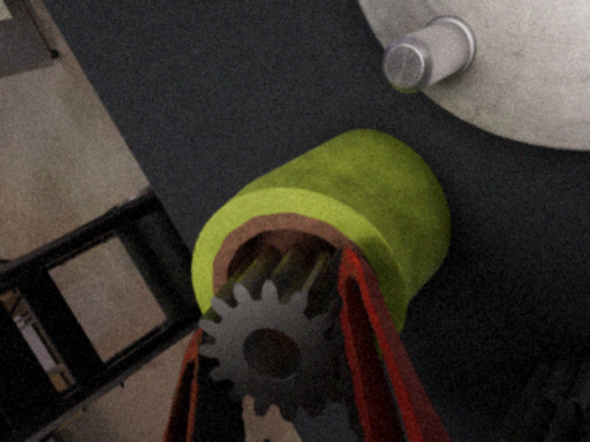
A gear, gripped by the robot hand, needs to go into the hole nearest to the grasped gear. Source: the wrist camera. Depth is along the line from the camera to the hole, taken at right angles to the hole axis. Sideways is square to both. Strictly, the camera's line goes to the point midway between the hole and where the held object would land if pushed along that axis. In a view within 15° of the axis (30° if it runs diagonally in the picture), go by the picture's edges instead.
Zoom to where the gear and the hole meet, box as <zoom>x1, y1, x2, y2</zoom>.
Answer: <zoom>190, 100, 490, 400</zoom>
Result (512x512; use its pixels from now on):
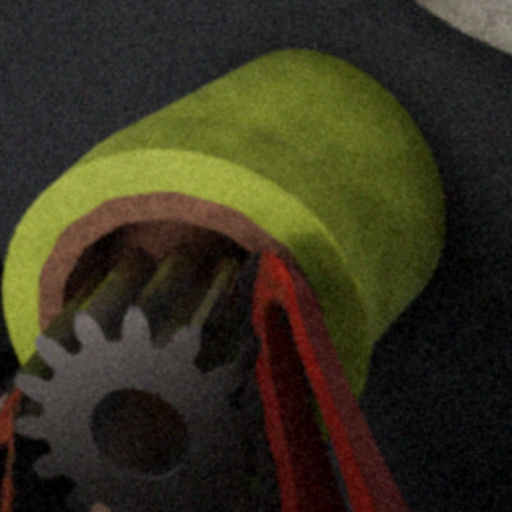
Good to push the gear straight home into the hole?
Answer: Not yet. Swing the gear's rear end 2° away from the viewer, pivoting on its leading end. Shift the gear 3.3 mm to the left and 1.9 mm toward the viewer. Then slide it straight in.
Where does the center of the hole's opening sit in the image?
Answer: [175, 330]
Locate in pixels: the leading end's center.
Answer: [186, 351]
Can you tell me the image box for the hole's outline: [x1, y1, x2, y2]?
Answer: [63, 219, 296, 431]
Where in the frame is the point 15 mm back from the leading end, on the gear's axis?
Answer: [160, 397]
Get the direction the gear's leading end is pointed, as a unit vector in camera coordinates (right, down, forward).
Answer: [0.28, -0.33, 0.90]
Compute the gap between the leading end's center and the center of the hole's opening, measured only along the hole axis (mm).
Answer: 1.6
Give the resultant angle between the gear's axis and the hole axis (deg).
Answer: 3
